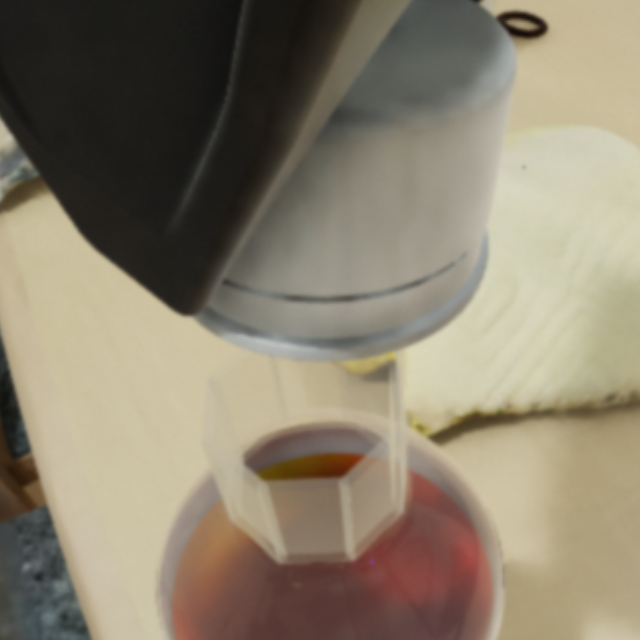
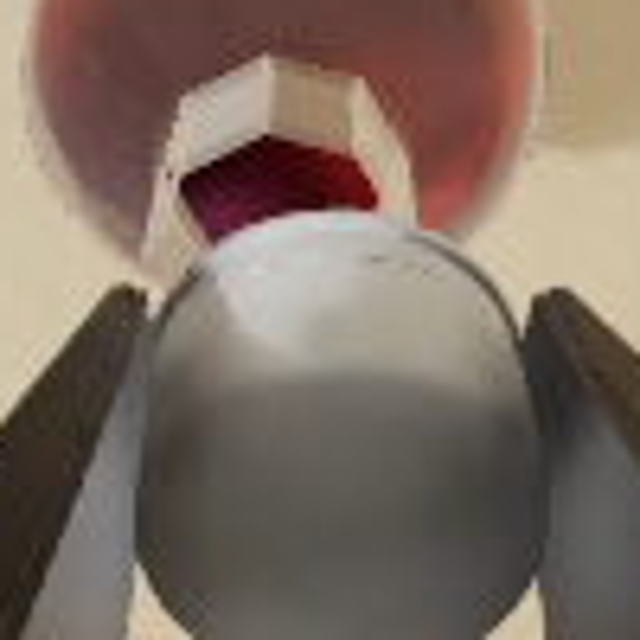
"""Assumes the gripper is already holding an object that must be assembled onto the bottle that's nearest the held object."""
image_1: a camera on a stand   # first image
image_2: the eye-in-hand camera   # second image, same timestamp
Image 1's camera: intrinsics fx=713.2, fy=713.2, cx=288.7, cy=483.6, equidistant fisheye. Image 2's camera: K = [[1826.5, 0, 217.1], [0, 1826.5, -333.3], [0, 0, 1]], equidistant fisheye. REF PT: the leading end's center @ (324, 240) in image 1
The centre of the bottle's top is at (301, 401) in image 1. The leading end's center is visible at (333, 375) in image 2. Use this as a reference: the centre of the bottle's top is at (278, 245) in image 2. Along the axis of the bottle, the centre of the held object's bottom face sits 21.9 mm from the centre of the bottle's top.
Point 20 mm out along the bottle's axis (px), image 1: (280, 278)
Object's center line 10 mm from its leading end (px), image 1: (322, 157)
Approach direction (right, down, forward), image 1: [0.12, 0.51, 0.85]
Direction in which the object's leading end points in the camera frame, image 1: [0.05, 0.49, 0.87]
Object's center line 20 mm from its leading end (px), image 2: (338, 513)
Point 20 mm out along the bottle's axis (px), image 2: (274, 339)
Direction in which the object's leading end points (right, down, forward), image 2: [0.04, -0.17, 0.99]
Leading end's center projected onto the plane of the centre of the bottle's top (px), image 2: (330, 269)
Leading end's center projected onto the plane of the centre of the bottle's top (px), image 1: (339, 379)
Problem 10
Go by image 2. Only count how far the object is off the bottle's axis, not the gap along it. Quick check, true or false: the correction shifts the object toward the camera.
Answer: True
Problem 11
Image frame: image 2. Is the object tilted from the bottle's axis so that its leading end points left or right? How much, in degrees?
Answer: 0 degrees
